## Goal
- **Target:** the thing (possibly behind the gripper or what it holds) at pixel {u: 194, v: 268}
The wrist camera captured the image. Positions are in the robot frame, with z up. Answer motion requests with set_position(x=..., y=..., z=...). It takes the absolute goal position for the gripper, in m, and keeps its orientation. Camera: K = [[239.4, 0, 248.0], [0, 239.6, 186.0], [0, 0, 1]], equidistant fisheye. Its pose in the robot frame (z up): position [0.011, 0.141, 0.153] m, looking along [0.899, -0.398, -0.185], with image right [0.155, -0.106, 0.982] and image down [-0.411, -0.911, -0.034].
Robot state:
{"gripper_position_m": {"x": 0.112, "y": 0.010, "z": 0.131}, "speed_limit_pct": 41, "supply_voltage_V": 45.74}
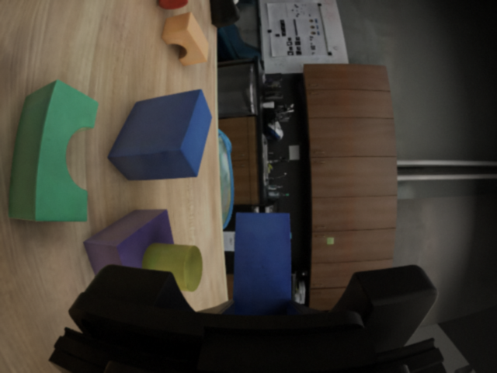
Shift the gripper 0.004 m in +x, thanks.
set_position(x=0.116, y=0.010, z=0.131)
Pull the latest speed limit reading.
41%
